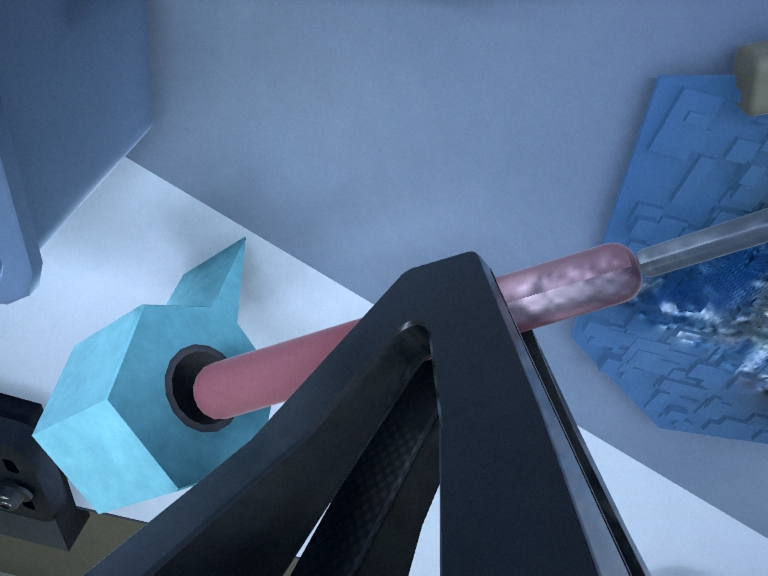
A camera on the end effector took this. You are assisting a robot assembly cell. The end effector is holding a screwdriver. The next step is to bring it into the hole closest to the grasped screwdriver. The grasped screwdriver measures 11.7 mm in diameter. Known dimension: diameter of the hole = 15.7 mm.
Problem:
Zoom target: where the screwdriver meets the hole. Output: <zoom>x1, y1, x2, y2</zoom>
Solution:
<zoom>140, 280, 360, 500</zoom>
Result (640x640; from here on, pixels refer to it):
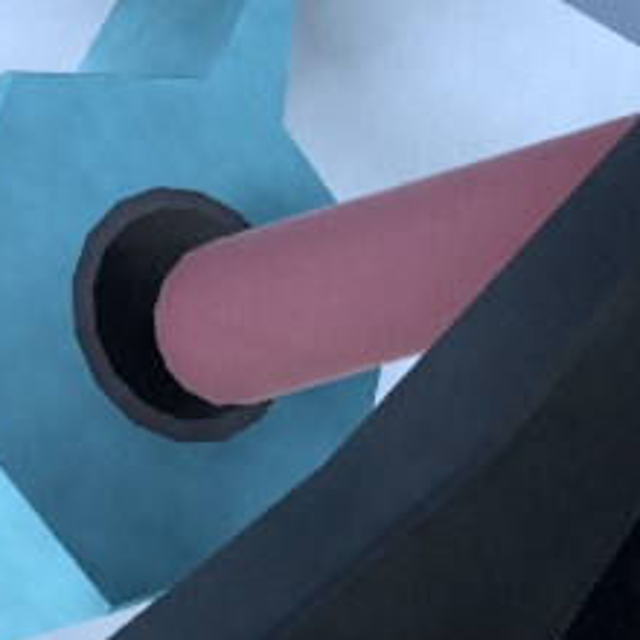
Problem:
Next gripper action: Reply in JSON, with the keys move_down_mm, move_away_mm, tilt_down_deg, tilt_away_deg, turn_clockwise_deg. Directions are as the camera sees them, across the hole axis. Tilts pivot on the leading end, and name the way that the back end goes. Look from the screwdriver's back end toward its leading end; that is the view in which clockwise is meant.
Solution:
{"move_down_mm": -1.7, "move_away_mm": 0.4, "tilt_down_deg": -4, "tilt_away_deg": 0, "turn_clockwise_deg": 0}
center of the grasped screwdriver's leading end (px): (206, 329)
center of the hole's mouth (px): (190, 311)
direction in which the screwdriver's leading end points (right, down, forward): [-0.82, 0.30, 0.48]
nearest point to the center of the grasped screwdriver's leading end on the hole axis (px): (202, 306)
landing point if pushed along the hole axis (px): (194, 334)
